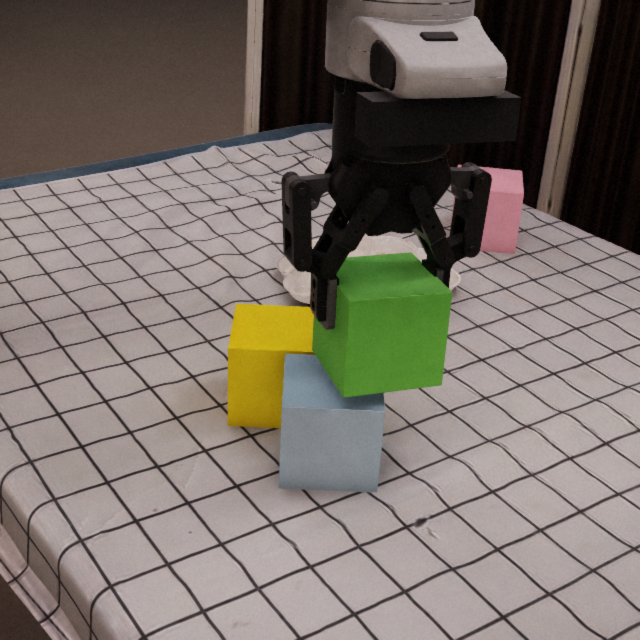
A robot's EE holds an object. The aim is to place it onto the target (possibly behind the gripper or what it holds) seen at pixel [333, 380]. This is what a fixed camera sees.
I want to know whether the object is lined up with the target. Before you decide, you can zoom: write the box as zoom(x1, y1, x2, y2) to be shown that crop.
zoom(230, 170, 560, 500)
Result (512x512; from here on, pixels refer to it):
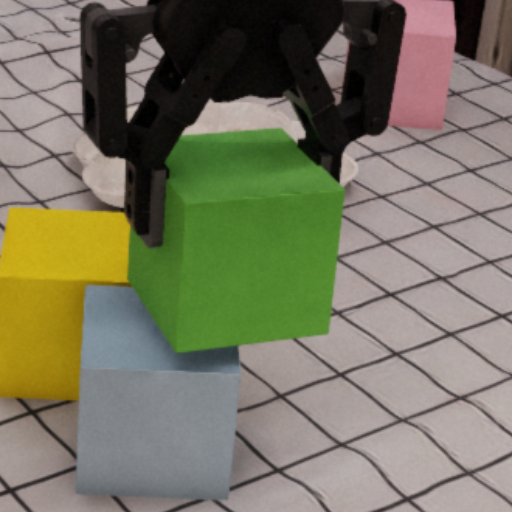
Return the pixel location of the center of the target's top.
[160, 326]
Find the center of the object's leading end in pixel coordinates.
[224, 307]
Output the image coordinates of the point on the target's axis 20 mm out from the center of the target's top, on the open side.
[162, 288]
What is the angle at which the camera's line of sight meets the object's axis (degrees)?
61.9°
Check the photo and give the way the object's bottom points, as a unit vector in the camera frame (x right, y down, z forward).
[-0.05, 0.90, 0.43]
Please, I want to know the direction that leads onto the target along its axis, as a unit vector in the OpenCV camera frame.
[-0.05, 0.87, 0.48]
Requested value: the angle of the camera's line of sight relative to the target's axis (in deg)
57.9°
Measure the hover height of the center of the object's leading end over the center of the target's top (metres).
0.009 m
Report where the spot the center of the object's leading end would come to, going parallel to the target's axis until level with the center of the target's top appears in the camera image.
[223, 323]
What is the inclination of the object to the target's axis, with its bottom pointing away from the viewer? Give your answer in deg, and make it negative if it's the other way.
-3.1
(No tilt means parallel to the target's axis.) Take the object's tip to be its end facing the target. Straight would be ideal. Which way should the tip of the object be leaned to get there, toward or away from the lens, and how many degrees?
Away from the lens, 3.1°
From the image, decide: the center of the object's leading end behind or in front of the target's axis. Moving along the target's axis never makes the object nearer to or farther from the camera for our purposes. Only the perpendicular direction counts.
behind
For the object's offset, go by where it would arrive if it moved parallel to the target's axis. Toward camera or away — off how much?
7 mm away from the camera.
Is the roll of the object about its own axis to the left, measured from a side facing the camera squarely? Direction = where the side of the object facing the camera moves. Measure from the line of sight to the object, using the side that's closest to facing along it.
no
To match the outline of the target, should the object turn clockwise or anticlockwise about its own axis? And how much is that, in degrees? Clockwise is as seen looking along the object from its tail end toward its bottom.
clockwise, 18.2°
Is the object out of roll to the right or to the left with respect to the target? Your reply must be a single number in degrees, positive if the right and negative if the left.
18.2
